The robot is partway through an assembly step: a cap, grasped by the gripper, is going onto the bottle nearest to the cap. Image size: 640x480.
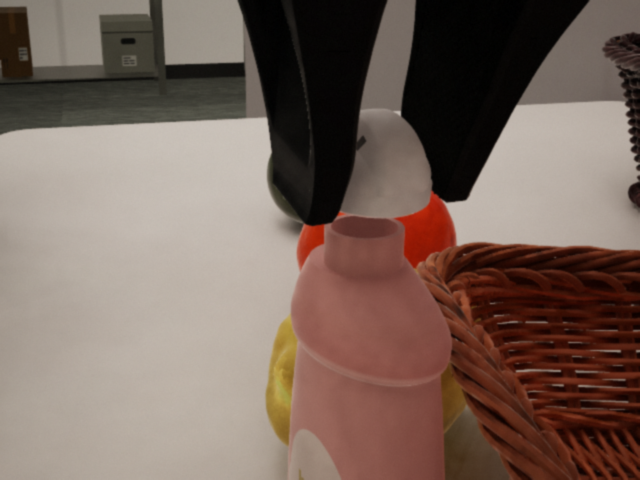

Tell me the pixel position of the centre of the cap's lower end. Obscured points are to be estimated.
[367, 194]

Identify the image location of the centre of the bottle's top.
[364, 226]

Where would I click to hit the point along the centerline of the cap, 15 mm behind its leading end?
[375, 132]

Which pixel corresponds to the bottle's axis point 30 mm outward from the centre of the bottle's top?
[368, 100]

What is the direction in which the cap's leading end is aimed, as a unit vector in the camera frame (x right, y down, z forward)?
[-0.08, 0.90, 0.43]

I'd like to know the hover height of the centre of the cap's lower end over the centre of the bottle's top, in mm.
9 mm

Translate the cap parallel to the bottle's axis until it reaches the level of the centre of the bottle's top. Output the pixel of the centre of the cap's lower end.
[366, 231]

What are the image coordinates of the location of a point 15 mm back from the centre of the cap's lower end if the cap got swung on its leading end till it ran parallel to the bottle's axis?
[369, 130]

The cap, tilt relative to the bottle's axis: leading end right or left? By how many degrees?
Left, 5°

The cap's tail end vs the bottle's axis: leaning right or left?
Right

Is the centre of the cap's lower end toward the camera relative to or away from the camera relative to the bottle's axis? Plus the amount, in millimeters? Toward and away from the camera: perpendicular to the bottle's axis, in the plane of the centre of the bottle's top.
Toward, 4 mm

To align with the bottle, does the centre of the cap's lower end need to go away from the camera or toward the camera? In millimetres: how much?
Away, 4 mm

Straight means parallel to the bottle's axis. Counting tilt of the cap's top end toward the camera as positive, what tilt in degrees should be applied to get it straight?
-5°

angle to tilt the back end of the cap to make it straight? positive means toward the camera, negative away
-5°
